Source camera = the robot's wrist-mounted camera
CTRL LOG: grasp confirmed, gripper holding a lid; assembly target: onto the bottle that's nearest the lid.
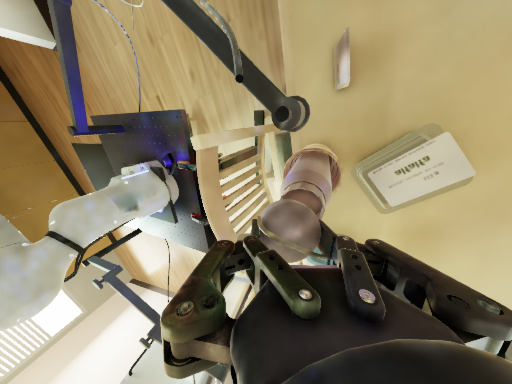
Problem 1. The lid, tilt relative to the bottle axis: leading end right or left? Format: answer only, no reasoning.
Left
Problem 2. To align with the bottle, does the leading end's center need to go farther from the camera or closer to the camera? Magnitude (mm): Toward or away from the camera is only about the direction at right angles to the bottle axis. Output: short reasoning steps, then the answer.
Leading end at (285, 227), bottle at (300, 208)
Gap along the axis ≈ 34.2 mm
Pushed straight on, it lands at (291, 210)
Its miss has a component of 5.0 px farther from the camera
Scale that way ≈ 0.71 px/mm
Offset = 5.0 / 0.71 = 7.0 mm
Answer: Closer, 7.0 mm
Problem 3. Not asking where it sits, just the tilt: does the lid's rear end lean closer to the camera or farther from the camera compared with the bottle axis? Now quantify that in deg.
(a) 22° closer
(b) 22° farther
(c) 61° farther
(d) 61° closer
a
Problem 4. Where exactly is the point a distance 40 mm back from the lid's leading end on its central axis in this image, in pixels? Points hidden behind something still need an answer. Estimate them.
(296, 245)
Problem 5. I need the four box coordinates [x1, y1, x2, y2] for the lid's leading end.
[257, 199, 314, 253]
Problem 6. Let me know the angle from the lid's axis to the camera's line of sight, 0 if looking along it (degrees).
24°
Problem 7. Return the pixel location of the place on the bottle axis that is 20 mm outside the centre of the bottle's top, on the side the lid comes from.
(297, 217)
